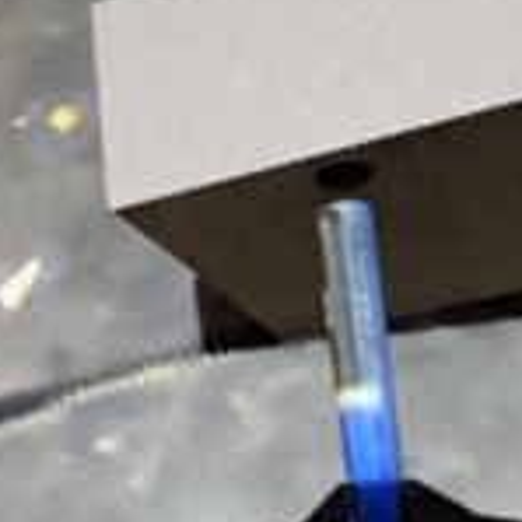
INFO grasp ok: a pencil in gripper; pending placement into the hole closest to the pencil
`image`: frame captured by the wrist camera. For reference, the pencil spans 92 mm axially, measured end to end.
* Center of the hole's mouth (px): [344, 176]
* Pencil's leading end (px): [342, 210]

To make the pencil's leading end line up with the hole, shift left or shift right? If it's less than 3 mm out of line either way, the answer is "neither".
neither

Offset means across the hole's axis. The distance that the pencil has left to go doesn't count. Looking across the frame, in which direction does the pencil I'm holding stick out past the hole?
To the left.

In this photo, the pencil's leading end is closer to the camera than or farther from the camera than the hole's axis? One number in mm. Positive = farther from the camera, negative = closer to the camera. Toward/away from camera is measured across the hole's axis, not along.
-3.5

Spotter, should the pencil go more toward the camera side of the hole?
No

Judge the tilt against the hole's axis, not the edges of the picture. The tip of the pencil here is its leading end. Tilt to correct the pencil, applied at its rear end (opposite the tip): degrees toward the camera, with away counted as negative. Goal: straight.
9.0°
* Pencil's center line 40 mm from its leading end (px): [375, 483]
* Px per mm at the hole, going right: 6.7
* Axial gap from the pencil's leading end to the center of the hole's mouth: 7.0 mm
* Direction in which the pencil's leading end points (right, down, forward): [-0.12, -0.99, 0.00]
